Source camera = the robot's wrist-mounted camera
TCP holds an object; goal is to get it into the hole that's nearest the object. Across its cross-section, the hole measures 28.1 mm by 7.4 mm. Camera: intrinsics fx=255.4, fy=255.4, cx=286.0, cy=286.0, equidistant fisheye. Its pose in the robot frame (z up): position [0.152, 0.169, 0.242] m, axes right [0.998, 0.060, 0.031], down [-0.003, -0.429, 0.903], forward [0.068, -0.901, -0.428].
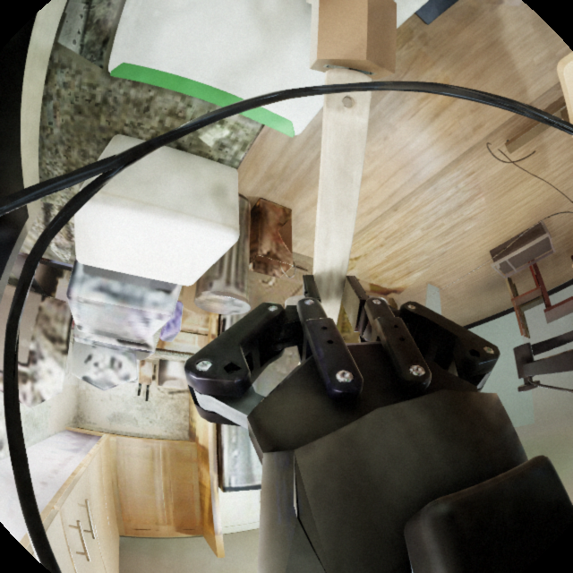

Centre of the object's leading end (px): [349, 70]
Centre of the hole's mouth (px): [350, 69]
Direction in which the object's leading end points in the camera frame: [0.05, -0.87, -0.48]
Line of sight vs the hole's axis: 75°
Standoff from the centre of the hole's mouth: 2.0 mm
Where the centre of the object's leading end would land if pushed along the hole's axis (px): [349, 67]
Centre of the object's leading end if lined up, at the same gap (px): [350, 72]
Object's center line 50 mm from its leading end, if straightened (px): [343, 150]
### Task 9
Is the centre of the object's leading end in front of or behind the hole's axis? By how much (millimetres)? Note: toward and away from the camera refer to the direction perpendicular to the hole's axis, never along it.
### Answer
Hard to tell from this view: somewhere between 11.0 mm in front and 0.0 mm. A closer look or another angle would help.
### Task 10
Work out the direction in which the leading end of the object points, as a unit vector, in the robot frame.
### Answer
[0.02, 0.81, -0.58]
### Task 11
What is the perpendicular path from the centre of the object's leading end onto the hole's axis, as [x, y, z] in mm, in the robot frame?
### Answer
[2.0, -2.6, -4.6]
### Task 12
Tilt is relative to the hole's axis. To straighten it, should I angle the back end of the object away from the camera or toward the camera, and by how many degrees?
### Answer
Away from the camera, 6 degrees
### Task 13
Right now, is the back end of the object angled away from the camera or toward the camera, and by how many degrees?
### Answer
Toward the camera, 6 degrees
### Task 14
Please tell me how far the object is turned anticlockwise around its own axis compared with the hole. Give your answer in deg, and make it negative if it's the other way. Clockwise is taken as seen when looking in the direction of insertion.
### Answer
0
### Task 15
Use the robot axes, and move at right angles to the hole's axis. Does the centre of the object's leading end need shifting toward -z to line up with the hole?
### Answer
Yes
